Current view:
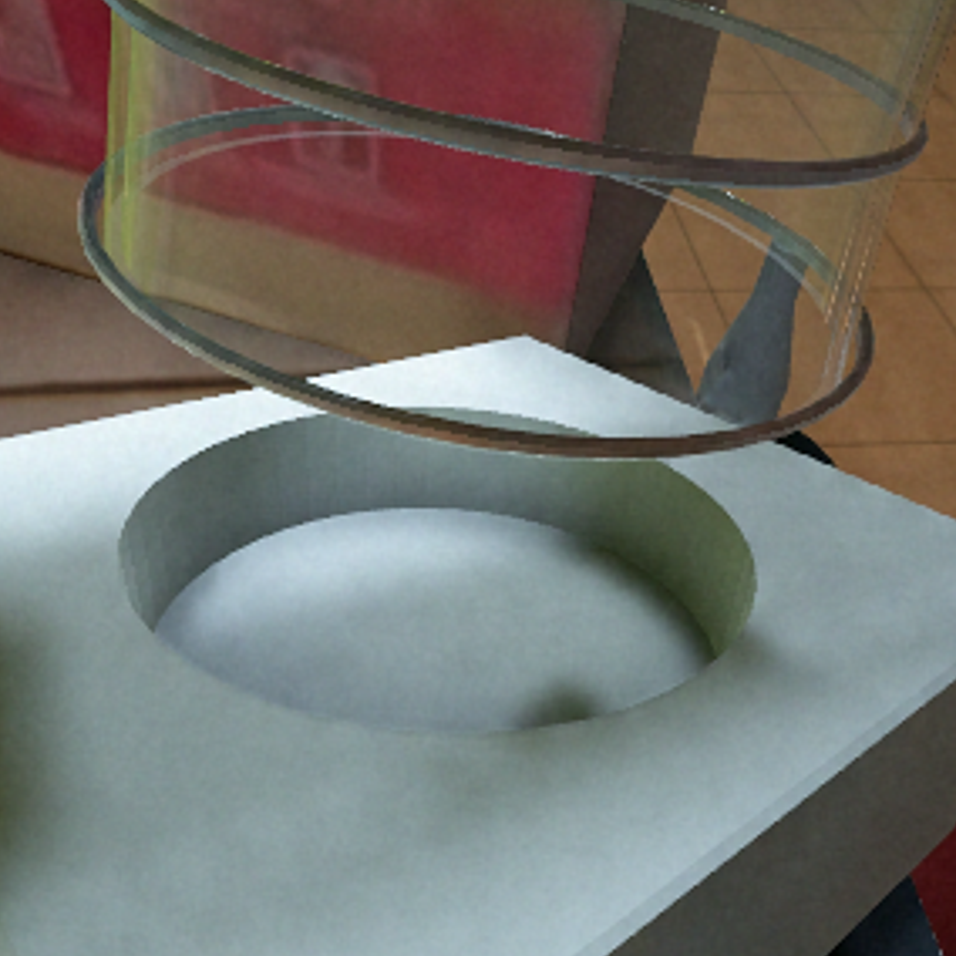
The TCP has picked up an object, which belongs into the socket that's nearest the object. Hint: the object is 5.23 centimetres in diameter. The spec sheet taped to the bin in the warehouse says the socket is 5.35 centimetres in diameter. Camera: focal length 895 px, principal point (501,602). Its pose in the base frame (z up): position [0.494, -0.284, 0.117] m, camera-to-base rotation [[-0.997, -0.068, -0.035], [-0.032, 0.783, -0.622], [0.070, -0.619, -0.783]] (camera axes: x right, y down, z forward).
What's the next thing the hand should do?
Tilt the object's back end 5° left and 9° away from the camera, pivoting on its leading end. Shift the object 0.2 cm left and 0.4 cm away from the camera. Then slide it straight in.

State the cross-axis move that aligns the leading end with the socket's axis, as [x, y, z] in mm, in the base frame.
[2.5, -3.4, -1.1]

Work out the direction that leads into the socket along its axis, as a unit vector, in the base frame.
[0.00, 0.30, -0.95]

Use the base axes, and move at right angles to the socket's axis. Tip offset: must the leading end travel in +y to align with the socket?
No

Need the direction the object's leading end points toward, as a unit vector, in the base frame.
[0.09, 0.16, -0.98]

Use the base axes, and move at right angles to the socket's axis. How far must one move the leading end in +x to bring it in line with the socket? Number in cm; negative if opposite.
0.2
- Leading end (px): (493,253)
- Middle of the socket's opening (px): (446,524)
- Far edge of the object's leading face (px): (499,142)
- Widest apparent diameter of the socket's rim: 640 px
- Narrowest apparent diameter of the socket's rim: 325 px
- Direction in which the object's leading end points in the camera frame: [-0.16, 0.73, 0.67]
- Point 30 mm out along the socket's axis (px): (464,142)
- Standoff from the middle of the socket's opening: 2.4 cm
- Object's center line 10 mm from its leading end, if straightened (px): (504,89)
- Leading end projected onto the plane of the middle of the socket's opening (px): (473,546)
